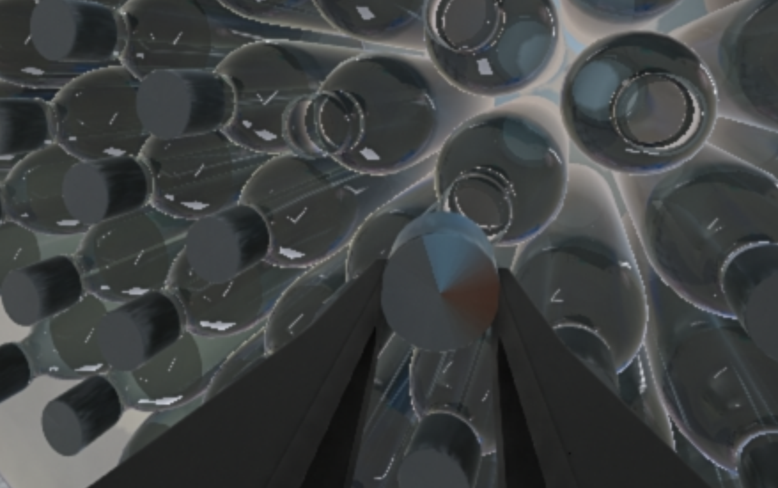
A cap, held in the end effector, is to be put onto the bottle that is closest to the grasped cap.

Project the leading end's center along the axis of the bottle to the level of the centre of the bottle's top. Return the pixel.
(468, 224)

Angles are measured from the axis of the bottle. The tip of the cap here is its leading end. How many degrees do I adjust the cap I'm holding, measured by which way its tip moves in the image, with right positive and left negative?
16°

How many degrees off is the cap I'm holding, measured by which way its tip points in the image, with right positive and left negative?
-16°

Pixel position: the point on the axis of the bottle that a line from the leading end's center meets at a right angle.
(444, 254)

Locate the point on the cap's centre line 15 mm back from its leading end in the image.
(440, 289)

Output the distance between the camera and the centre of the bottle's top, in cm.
14.5 cm

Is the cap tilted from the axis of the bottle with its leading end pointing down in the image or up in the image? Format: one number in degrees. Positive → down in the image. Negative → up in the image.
2

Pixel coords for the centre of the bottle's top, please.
(470, 217)

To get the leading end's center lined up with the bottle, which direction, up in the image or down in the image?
up

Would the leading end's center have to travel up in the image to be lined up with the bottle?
yes

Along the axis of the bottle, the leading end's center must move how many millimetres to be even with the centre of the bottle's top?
29.9 mm

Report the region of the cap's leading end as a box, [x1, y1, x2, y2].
[390, 211, 493, 314]

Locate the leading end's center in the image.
(442, 262)
